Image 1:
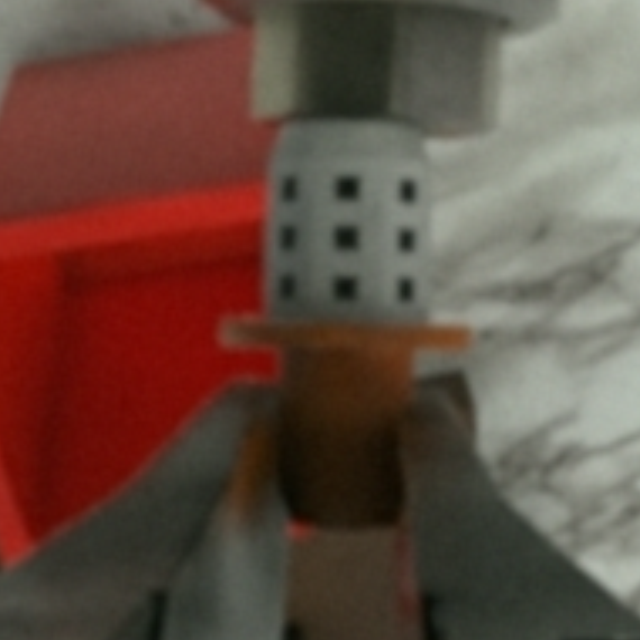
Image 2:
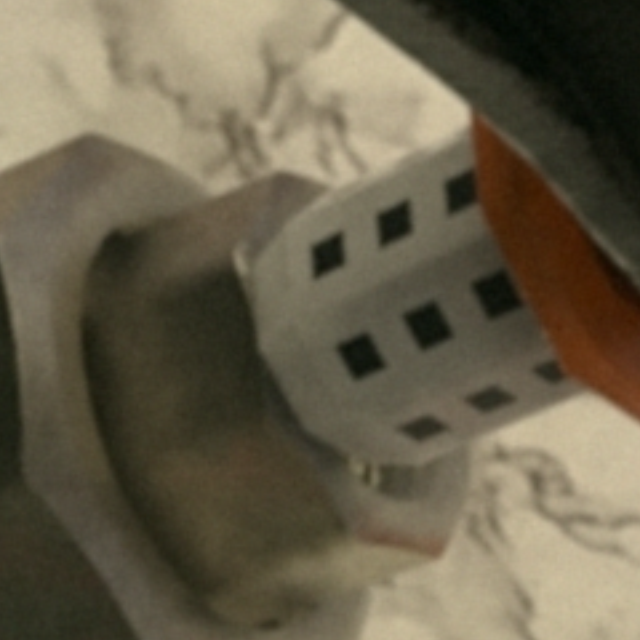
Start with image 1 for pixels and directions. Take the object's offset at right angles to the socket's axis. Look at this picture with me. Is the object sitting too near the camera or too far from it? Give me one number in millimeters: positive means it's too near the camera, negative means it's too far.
+7 mm

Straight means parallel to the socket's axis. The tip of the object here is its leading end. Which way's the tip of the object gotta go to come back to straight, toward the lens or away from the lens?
Toward

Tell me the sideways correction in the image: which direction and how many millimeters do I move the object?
Right, 3 mm

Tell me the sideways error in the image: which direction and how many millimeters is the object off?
Left, 3 mm

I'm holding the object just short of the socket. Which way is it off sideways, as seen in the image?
Left.
